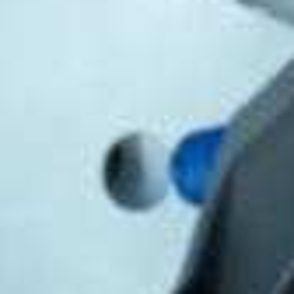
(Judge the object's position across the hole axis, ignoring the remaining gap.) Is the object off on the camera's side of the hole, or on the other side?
the camera's side

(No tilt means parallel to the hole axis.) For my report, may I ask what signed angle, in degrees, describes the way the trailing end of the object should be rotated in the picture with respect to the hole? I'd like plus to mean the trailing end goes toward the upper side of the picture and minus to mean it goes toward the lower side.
-11.5°

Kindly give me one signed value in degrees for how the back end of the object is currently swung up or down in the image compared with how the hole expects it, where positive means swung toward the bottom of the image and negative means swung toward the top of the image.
-11.5°

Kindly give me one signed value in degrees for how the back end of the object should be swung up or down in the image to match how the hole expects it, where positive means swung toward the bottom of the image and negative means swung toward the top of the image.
+11.5°

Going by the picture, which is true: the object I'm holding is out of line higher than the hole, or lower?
higher

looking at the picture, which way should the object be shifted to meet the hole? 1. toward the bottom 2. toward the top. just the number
1

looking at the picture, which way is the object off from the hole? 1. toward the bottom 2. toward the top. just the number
2
